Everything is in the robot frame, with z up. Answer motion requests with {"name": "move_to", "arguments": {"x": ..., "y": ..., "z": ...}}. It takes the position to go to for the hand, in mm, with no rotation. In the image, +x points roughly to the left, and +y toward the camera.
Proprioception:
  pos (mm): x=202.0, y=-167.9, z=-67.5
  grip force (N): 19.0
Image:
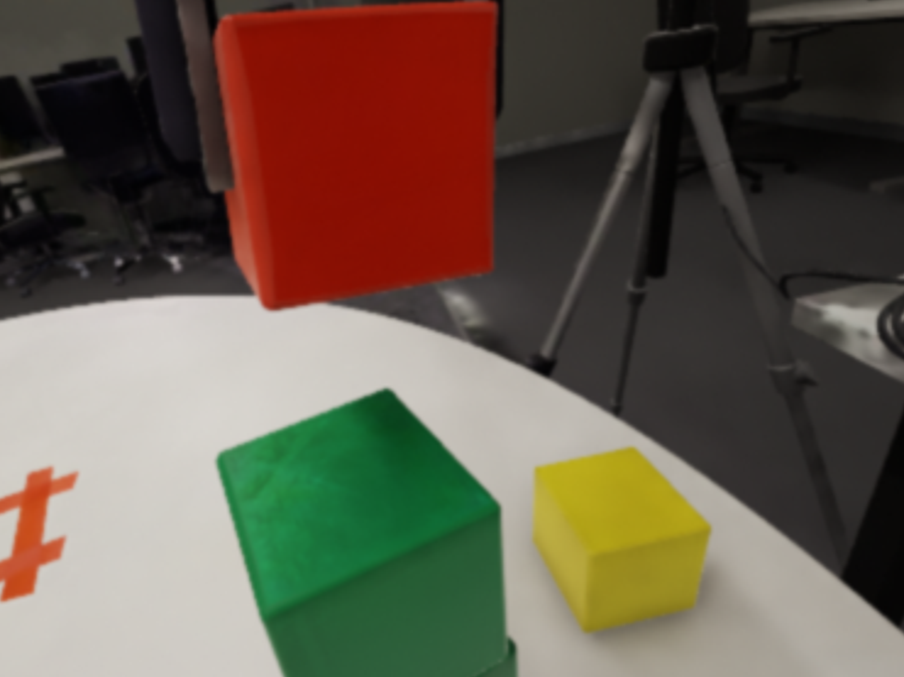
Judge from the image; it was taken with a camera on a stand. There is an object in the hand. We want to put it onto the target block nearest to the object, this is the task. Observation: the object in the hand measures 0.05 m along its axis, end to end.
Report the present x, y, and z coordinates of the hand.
x=202.0, y=-167.9, z=-67.5

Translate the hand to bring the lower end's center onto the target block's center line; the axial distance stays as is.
{"name": "move_to", "arguments": {"x": 211.7, "y": -137.2, "z": -67.5}}
